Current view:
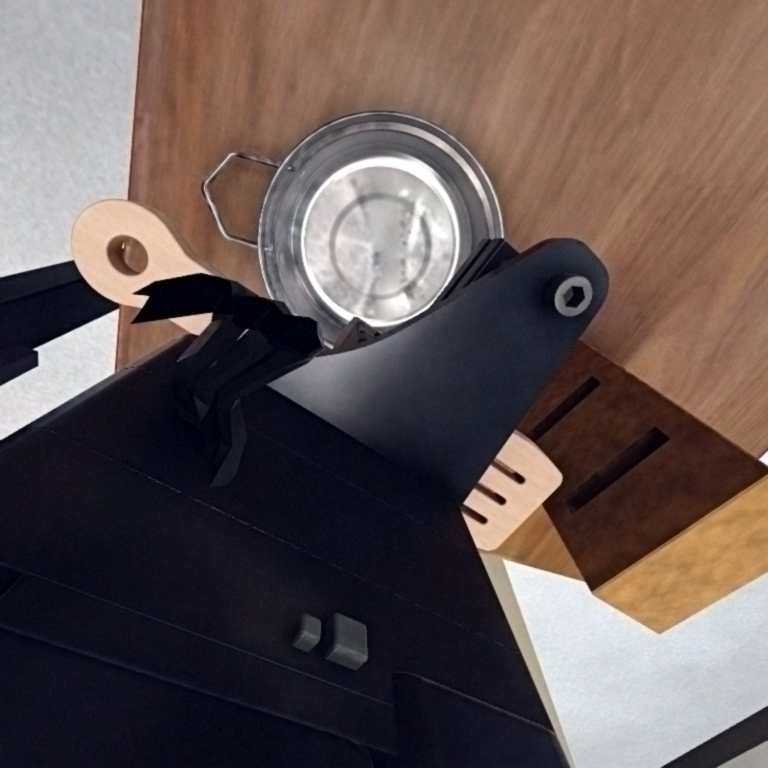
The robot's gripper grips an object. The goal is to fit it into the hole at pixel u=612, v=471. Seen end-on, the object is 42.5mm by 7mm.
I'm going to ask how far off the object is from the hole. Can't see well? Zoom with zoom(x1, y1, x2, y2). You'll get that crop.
zoom(390, 398, 760, 768)
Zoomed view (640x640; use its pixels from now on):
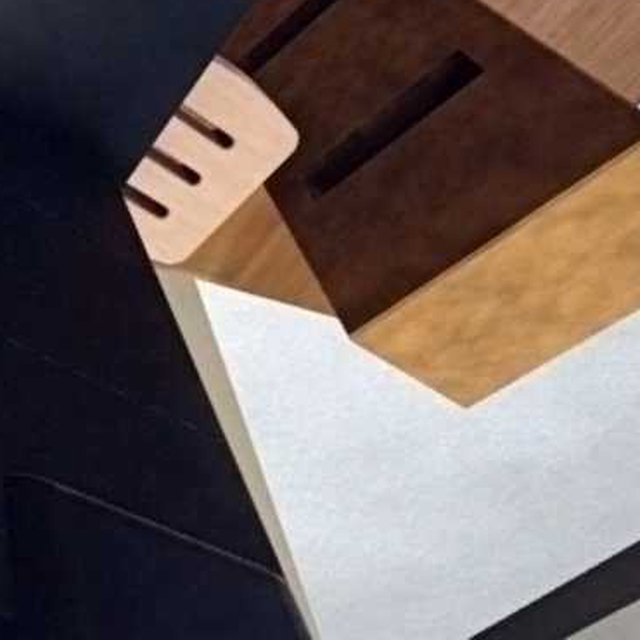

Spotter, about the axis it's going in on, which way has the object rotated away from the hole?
Counterclockwise

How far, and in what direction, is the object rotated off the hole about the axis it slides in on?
7 degrees counterclockwise
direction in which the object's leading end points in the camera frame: [0.79, 0.55, 0.27]
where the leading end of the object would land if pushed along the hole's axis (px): (308, 245)

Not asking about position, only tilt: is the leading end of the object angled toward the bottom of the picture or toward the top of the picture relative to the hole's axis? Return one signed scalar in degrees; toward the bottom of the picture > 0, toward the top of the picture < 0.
0

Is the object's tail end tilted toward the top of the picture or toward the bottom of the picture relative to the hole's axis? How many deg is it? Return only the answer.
0°
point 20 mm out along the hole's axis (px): (326, 81)
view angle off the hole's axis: 41°
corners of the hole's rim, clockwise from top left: (298, 175), (458, 48), (485, 70), (315, 201)
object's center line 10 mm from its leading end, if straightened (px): (198, 174)
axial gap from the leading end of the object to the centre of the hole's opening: 24.3 mm
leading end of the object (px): (232, 196)
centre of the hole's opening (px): (384, 127)

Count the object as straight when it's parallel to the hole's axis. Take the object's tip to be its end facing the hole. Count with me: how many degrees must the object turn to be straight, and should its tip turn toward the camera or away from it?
2 degrees, away from the camera.

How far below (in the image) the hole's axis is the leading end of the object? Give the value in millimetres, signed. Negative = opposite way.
30.3

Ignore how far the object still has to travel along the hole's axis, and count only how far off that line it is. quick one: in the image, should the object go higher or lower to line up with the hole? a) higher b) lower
a
